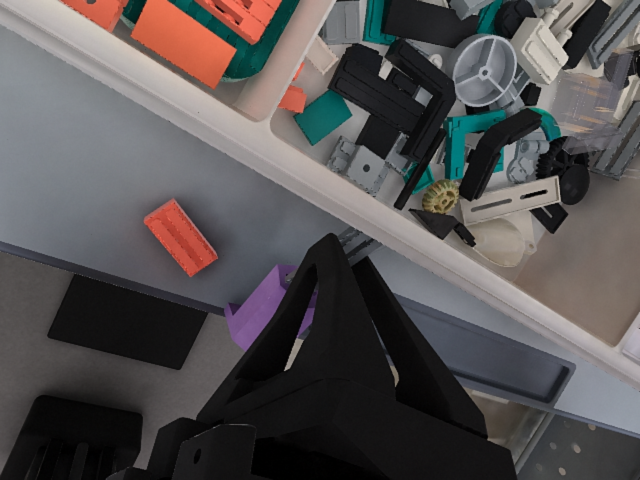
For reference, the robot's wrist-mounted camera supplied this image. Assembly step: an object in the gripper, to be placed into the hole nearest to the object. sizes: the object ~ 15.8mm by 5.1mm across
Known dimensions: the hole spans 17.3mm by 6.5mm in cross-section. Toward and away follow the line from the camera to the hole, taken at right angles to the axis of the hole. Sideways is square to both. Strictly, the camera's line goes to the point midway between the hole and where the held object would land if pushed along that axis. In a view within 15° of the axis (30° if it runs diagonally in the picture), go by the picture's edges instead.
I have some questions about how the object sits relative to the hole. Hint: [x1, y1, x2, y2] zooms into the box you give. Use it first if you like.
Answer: [230, 170, 400, 340]
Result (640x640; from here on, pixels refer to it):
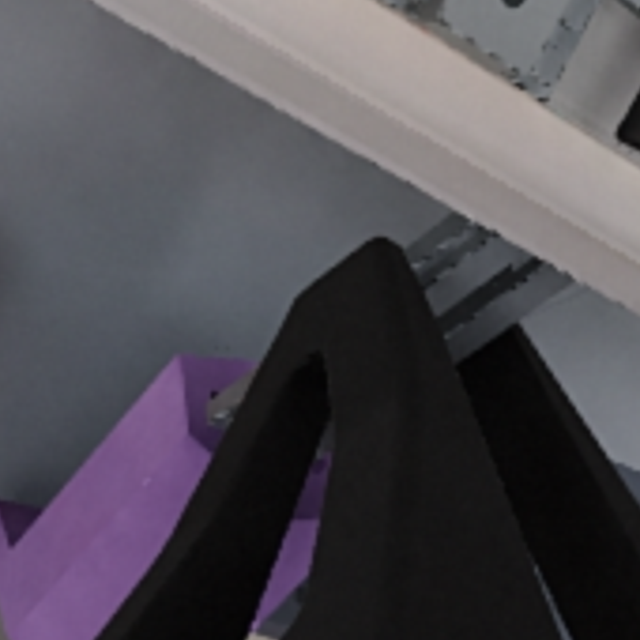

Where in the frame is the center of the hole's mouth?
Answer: (270, 435)

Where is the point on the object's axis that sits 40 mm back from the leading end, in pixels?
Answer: (499, 262)

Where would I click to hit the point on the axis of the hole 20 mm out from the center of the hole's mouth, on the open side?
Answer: (373, 322)

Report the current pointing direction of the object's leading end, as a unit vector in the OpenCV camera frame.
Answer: [-0.64, 0.52, 0.56]

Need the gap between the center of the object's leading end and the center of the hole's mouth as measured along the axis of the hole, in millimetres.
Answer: 1 mm

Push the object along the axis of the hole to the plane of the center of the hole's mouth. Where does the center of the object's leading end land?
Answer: (253, 445)

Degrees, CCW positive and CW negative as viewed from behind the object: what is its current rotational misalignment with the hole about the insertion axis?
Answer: 10°

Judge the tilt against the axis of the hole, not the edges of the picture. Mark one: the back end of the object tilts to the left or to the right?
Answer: right

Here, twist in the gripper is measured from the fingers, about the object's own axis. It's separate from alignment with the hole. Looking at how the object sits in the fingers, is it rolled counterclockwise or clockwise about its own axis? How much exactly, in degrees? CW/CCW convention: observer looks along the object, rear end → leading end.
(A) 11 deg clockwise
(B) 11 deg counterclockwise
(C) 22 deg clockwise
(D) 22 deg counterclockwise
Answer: B

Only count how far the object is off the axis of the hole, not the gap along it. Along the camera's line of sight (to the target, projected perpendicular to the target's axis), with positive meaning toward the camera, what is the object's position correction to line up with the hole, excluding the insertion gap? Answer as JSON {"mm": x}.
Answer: {"mm": -5}

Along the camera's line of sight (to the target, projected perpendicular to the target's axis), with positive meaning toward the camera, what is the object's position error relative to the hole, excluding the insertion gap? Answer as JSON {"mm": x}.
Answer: {"mm": 5}

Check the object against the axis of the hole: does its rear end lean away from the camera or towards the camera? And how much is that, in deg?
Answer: towards, 12 deg

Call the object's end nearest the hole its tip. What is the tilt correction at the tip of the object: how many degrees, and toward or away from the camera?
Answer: 12° toward the camera
